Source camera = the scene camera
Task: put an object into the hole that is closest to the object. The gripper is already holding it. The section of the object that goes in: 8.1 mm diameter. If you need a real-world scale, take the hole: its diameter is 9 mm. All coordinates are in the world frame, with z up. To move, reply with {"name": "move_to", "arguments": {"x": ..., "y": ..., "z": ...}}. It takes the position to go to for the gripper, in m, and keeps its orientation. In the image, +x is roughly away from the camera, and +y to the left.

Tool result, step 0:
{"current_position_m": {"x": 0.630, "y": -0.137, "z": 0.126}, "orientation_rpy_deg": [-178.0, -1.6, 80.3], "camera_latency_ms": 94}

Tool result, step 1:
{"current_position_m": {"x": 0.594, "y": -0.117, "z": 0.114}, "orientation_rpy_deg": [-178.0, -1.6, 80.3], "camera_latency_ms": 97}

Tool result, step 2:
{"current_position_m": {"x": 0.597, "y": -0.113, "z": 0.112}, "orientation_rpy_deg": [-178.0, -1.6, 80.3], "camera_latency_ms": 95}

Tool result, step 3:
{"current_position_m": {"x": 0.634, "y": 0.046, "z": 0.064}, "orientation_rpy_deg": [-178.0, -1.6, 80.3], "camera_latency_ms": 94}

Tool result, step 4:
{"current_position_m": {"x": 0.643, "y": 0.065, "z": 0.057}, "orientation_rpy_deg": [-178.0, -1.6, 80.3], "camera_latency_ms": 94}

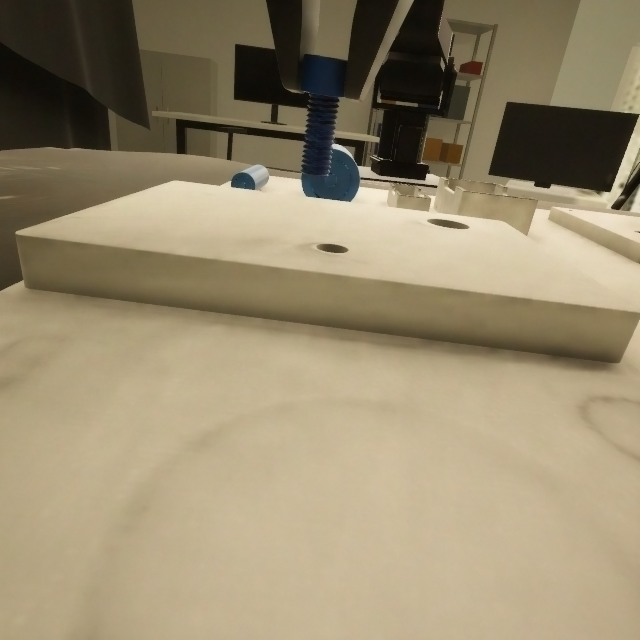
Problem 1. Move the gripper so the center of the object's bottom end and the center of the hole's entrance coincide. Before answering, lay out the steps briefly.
Now at {"x": 0.643, "y": 0.065, "z": 0.057}
Move by {"x": -0.008, "y": -0.007, "z": -0.018}
x: 0.643 - 0.008 = 0.635
y: 0.065 - 0.007 = 0.058
z: 0.057 - 0.018 = 0.039
Final answer: {"name": "move_to", "arguments": {"x": 0.635, "y": 0.058, "z": 0.039}}
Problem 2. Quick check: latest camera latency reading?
94 ms
